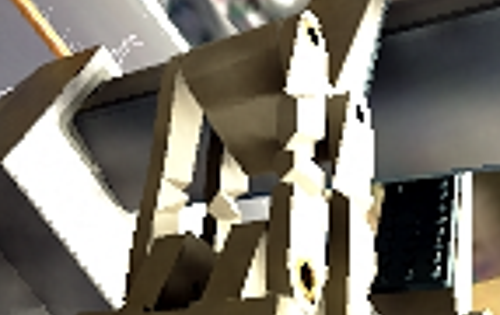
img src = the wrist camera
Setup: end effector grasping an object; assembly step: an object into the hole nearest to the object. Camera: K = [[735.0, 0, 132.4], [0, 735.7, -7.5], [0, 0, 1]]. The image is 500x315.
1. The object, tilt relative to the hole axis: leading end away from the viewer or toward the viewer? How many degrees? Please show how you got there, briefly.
If it were straight, the object would be seen about 45° from end-on
It's seen about 46° from end-on
Its rear end leans 46 - 45 = 1° away from the viewer, so its leading end points toward the viewer
Answer: Toward, 1°
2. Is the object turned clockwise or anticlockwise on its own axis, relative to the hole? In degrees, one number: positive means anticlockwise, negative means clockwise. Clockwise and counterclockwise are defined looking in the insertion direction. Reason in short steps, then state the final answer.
Across its leading end, its midline runs from (89, 97) to (142, 190)
Matched to the hole, that would run from (85, 101) to (145, 185)
So it's rolled about 7° clockwise
Answer: -7
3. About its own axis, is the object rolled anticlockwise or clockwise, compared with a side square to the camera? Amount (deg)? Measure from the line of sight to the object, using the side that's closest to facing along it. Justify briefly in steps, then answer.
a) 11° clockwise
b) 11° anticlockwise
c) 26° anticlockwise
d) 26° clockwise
Across its leading end, its midline runs from (89, 97) to (142, 190)
Square to the camera, that would run from (105, 89) to (126, 201)
So it's rolled about 26° anticlockwise
Answer: c
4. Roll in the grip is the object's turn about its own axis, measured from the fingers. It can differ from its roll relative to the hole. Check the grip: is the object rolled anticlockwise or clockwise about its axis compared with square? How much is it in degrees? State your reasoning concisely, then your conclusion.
Across its leading end, its midline runs from (89, 97) to (142, 190)
Square in the fingers, that would run from (85, 101) to (145, 185)
So it's rolled about 7° clockwise
Answer: Clockwise, 7°
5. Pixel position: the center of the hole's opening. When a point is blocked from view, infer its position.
(117, 145)
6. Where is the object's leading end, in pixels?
(115, 144)
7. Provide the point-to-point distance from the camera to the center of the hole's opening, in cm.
26.9 cm
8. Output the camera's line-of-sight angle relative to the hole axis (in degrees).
45°
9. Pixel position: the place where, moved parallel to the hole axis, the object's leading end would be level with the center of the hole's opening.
(112, 145)
